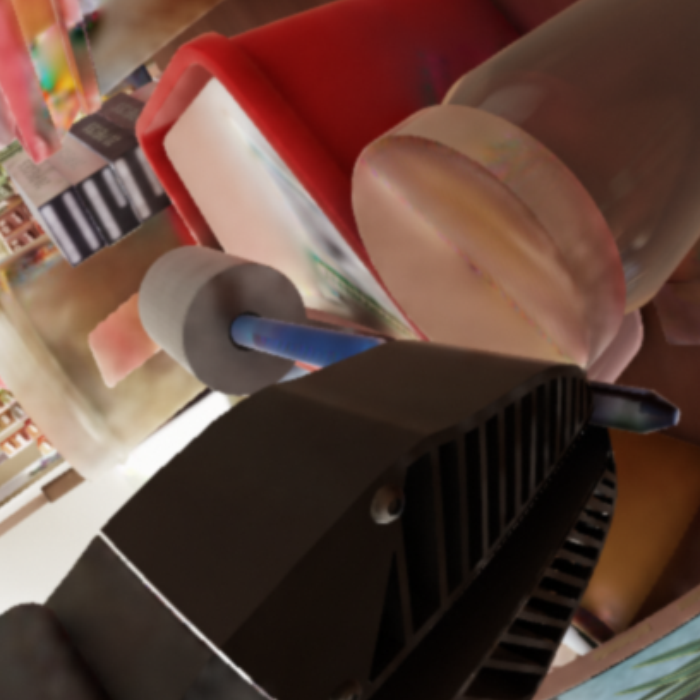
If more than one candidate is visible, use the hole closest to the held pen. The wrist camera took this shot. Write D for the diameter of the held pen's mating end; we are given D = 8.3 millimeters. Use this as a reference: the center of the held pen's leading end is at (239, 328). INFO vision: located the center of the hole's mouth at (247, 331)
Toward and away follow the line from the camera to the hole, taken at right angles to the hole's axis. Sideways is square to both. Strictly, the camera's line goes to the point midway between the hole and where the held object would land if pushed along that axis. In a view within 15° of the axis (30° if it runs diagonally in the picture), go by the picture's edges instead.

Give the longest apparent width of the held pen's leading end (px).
26 px
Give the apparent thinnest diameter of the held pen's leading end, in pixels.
22 px
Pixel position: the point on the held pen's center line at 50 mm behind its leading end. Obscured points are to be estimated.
(365, 357)
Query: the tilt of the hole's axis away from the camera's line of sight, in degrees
27.0°
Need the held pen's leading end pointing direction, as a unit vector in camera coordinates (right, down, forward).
[-0.57, -0.01, 0.82]
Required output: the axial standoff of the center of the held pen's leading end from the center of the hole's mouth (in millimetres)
0.9 mm
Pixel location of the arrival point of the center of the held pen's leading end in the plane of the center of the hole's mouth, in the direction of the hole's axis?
(238, 328)
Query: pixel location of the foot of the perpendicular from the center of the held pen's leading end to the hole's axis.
(248, 332)
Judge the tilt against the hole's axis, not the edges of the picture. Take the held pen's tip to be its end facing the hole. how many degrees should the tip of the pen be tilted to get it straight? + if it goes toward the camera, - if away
-3.9°
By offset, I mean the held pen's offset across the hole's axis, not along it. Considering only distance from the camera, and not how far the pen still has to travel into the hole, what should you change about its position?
Move it farther from the camera
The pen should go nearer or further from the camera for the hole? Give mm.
Further, 2.8 mm.
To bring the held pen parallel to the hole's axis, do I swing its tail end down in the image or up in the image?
Down
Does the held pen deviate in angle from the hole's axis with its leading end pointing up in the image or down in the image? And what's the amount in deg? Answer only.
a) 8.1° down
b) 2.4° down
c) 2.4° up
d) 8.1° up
a
